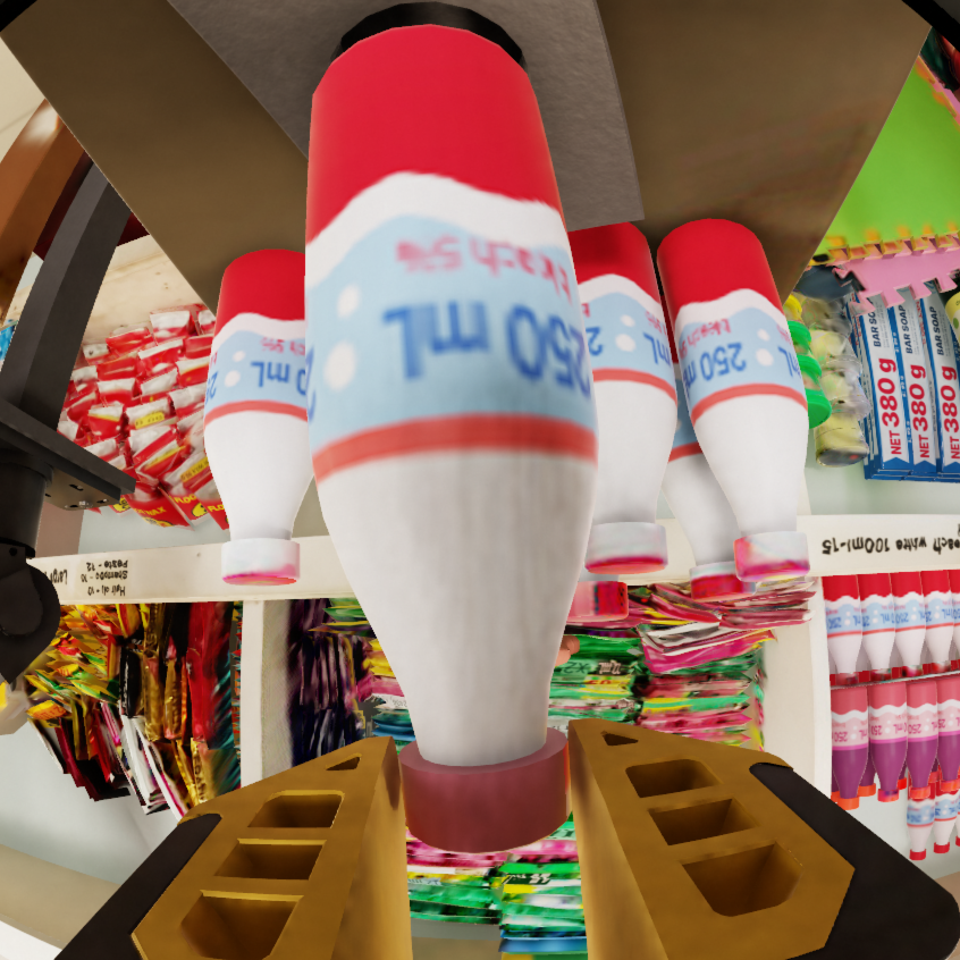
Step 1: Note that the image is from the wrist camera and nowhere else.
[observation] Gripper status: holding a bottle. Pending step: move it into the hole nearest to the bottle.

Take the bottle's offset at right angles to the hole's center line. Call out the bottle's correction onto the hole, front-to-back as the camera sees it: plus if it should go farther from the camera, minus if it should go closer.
+3.7 mm
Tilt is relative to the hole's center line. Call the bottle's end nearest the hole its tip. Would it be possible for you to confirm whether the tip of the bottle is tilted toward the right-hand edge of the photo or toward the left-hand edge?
It is tilted toward the left-hand edge.
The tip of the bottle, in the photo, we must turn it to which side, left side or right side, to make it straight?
right
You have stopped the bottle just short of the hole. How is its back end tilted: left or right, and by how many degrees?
Right, 6°
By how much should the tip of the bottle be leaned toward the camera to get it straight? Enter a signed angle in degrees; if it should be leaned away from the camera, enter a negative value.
-10°
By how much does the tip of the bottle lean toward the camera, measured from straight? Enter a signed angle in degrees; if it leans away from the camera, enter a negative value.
10°
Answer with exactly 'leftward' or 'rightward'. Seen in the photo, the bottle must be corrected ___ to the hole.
rightward
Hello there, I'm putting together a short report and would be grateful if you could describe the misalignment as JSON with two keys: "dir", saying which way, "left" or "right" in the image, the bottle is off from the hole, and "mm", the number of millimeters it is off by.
{"dir": "left", "mm": 0.9}
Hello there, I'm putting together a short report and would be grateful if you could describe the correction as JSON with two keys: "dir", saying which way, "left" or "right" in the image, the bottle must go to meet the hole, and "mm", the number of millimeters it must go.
{"dir": "right", "mm": 0.9}
